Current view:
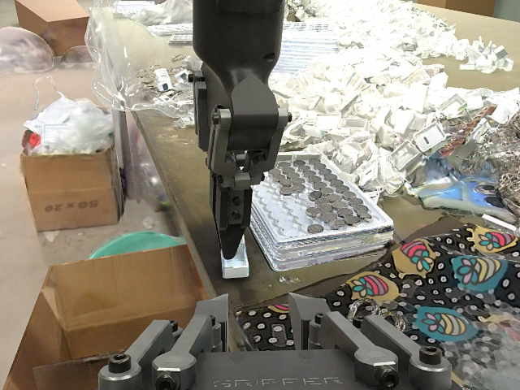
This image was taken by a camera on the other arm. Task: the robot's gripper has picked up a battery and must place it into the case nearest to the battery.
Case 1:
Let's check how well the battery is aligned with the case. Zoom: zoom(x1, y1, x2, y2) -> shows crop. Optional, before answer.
zoom(180, 210, 280, 310)
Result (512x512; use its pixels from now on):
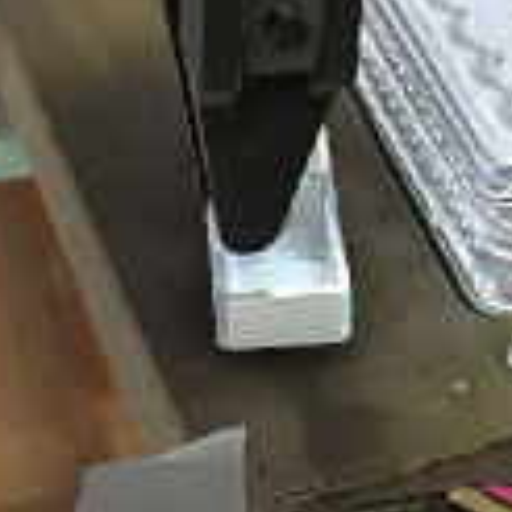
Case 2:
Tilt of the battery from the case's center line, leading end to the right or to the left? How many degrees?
3.3° left
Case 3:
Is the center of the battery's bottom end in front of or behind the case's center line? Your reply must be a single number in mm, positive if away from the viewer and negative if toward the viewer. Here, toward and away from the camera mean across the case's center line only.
-1.0
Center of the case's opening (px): (276, 235)
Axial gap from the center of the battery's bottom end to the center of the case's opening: 2.7 mm
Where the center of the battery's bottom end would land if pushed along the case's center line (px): (249, 240)
